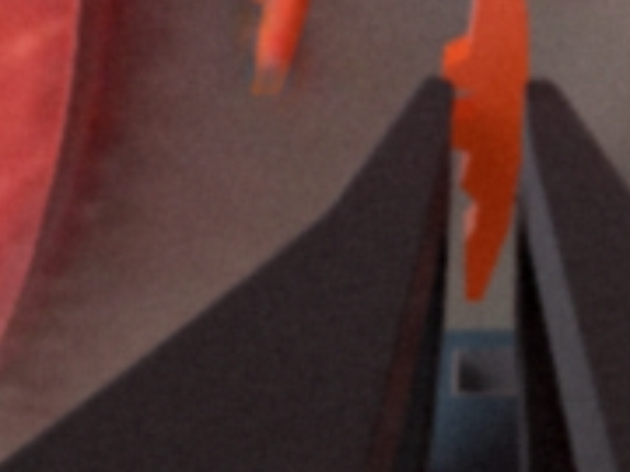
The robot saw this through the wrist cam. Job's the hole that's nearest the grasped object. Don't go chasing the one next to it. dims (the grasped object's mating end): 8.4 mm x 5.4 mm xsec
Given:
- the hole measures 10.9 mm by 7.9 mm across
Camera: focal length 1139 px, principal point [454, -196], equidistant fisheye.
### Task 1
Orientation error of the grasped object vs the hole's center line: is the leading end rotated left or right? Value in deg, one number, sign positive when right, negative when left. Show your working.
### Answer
Leading end at [474, 287]
30 mm back along its center line: [491, 45]
If it were straight, that would be at [470, 45]
The difference has a component of 21.9 px right
At about 10.08 px/mm, that's 21.9 / 10.08 = 2.2 mm
Its rear end leans asin(2.2 / 30) = 4° that way, so its leading end points left
=> -4
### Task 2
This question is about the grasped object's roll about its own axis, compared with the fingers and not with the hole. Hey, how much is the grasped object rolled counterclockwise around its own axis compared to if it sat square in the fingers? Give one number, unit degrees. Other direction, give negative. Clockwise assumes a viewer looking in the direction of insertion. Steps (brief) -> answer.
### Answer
Across its leading end, its midline runs from [465, 287] to [483, 287]
Square in the fingers, that would run from [465, 286] to [483, 287]
So it's rolled about 1° counterclockwise
=> 1
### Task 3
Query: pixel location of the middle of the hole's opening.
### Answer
[503, 371]
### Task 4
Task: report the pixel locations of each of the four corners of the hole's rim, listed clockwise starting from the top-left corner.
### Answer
[457, 350], [549, 349], [551, 392], [455, 393]
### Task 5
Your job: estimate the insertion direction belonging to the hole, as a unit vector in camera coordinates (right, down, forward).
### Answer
[0.02, 0.98, 0.21]
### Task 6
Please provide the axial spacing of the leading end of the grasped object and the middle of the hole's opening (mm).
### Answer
12.6 mm
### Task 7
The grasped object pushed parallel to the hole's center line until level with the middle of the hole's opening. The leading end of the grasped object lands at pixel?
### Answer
[475, 371]
